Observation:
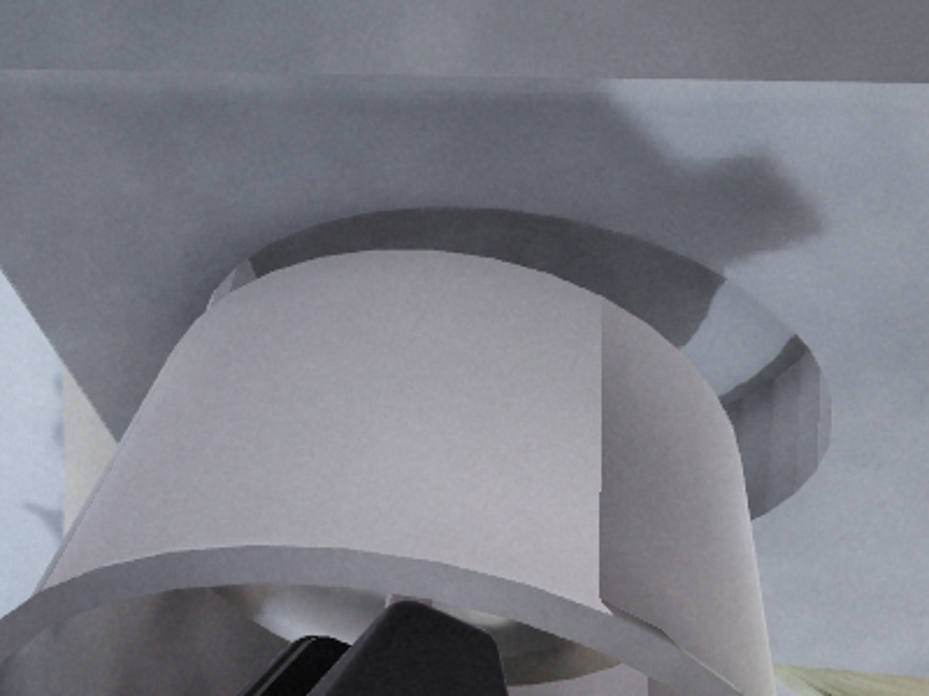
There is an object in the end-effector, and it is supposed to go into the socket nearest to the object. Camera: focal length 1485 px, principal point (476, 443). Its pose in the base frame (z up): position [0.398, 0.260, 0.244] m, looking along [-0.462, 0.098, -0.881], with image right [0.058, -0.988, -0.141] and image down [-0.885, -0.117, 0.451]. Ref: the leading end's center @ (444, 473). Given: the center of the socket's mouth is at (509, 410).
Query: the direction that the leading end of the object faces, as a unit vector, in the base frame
[0.36, 0.03, -0.93]
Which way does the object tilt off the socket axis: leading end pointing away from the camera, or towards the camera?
away
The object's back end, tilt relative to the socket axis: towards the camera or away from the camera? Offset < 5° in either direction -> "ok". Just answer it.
towards
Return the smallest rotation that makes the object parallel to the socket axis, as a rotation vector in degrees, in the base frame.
[-1, -12, -1]
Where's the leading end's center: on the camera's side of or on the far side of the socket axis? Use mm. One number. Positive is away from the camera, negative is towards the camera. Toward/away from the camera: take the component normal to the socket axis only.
0.6
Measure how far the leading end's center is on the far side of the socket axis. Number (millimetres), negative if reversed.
0.6
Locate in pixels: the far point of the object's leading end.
(419, 635)
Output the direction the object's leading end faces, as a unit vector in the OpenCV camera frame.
[0.13, -0.74, 0.66]
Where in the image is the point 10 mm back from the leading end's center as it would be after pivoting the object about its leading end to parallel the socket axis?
(427, 567)
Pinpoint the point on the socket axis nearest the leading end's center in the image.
(498, 479)
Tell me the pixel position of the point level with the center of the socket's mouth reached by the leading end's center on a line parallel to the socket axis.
(457, 404)
